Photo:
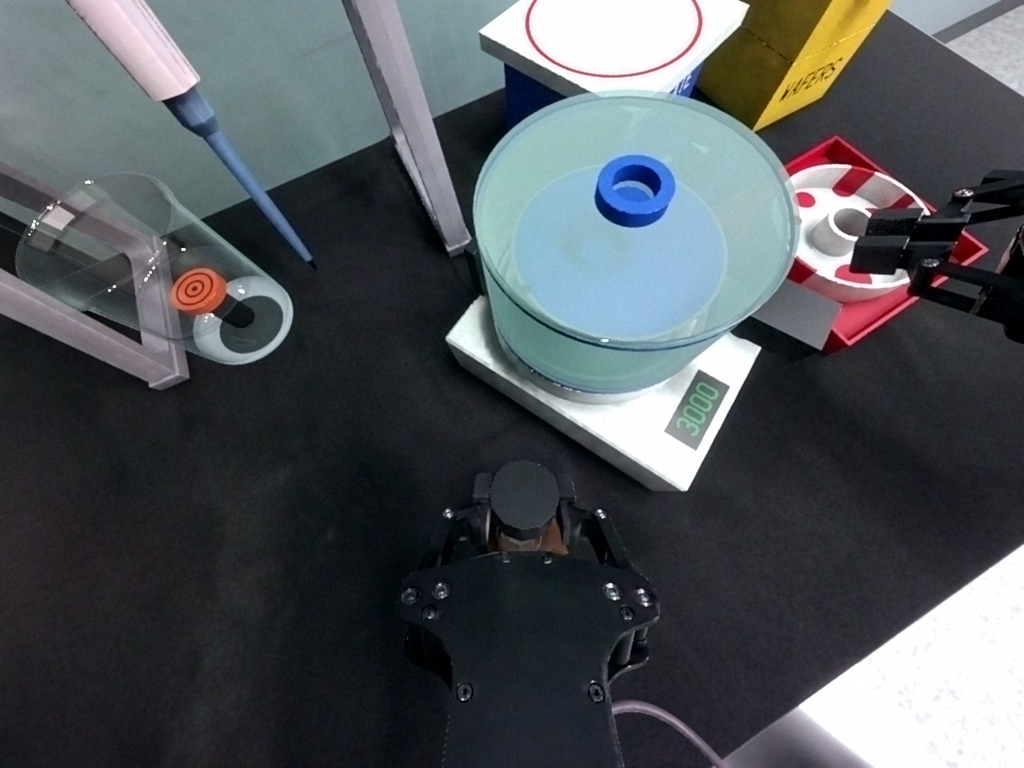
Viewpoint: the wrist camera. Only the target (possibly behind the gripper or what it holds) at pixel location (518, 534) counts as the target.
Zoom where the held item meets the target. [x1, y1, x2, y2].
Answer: [400, 420, 580, 600]
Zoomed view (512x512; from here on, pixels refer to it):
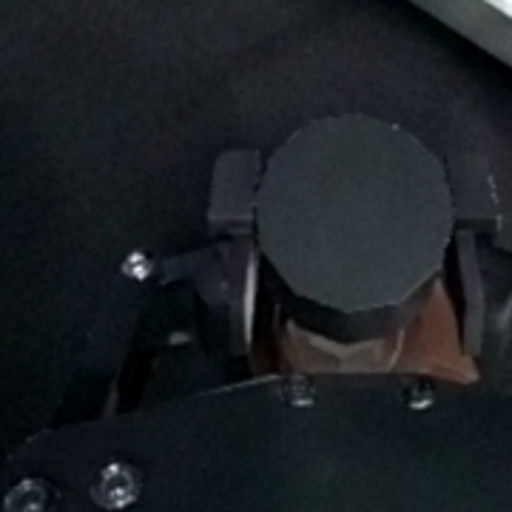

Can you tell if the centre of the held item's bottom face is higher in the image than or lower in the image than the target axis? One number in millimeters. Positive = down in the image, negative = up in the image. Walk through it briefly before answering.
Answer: Leading end at [350, 248], target at [338, 326]
Gap along the axis ≈ 11.6 mm
Pushed straight on, it lands at [351, 245]
Its miss has a component of 80.9 px up in the image
Scale that way ≈ 5.35 px/mm
Offset = 80.9 / 5.35 = 15.1 mm
So: -15.1

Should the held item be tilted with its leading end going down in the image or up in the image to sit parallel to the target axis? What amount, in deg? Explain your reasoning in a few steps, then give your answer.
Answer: Leading end at [350, 248]
20 mm back along its center line: [353, 210]
If it were straight, that would be at [348, 253]
The difference has a component of 42.6 px up in the image
At about 6.09 px/mm, that's 42.6 / 6.09 = 7.0 mm
Its back end leans asin(7.0 / 20) = 20° that way, so its leading end points down in the image
So: up, 20°
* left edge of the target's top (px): [275, 325]
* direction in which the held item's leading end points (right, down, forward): [0.00, 0.61, 0.79]
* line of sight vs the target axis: 7°
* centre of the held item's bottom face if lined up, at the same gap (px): [336, 334]
